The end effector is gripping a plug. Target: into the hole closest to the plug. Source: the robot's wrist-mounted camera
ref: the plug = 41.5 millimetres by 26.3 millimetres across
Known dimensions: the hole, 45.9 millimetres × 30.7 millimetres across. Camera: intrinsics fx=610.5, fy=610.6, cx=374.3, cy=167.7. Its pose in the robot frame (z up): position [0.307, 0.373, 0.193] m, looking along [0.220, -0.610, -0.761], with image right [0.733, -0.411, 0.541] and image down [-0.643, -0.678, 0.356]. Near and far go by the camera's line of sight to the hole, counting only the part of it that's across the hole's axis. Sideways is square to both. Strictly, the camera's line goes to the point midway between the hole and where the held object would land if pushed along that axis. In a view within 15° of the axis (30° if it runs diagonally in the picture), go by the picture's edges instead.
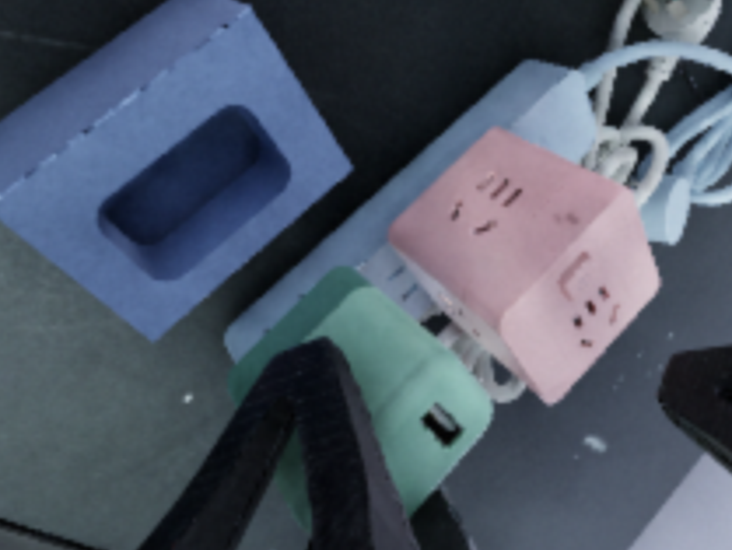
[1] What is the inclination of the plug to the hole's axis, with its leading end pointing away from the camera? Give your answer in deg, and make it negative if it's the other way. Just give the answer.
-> 7
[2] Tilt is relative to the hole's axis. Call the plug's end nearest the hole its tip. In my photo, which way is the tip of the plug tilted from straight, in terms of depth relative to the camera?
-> Away from the camera
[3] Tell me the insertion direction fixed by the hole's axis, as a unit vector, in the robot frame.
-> [0.00, 0.00, -1.00]
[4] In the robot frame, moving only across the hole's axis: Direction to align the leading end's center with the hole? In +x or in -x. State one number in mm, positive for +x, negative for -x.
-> 4.3
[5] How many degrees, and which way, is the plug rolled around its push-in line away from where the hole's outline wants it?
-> 3° counterclockwise.
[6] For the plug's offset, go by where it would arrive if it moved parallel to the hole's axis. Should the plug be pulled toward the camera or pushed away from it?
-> pulled
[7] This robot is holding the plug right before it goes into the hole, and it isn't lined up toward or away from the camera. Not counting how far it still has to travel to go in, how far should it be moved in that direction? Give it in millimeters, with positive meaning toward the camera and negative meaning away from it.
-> +37.5 mm
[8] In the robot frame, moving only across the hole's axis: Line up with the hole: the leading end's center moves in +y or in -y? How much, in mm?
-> +y, 37.4 mm
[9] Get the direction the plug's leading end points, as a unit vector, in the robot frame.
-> [-0.01, -0.12, -0.99]
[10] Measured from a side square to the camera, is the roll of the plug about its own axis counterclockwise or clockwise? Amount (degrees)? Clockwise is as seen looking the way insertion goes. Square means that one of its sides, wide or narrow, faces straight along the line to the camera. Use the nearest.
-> counterclockwise, 5°
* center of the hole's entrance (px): [201, 195]
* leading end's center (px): [286, 316]
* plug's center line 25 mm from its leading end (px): [326, 365]
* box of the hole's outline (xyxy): [83, 93, 300, 291]
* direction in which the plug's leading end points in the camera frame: [-0.50, -0.26, 0.83]
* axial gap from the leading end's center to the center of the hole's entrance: 14.3 mm
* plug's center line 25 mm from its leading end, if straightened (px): [331, 372]
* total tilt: 7°
